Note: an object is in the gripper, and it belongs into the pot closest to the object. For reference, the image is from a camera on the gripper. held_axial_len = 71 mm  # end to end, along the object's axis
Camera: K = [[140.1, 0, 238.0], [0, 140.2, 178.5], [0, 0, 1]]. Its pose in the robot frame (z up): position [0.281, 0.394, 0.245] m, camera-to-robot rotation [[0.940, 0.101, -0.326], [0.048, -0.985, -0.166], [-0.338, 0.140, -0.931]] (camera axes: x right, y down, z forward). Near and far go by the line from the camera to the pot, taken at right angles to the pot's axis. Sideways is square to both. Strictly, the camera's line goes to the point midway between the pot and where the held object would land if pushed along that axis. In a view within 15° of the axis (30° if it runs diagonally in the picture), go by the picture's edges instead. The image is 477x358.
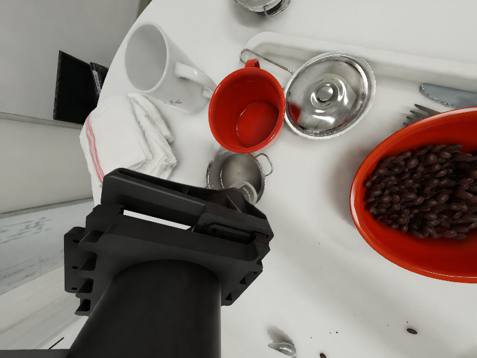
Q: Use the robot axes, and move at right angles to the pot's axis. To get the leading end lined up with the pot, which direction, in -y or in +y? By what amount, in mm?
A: 19 mm +y

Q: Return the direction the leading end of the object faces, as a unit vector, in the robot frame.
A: [0.09, 0.05, -1.00]

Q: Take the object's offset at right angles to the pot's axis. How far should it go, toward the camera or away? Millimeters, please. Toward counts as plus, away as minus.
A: -4 mm

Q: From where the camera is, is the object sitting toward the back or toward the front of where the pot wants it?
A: front

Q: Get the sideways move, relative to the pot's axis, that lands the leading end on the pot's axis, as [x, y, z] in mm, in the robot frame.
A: [-18.0, 19.2, 0.0]

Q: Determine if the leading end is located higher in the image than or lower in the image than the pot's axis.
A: lower

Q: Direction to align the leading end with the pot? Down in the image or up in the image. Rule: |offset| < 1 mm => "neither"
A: up

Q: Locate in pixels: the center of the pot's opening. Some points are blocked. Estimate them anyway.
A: (233, 181)

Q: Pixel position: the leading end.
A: (242, 195)

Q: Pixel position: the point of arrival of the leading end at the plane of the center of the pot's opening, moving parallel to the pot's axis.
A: (243, 194)

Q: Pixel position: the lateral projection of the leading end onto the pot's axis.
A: (232, 181)
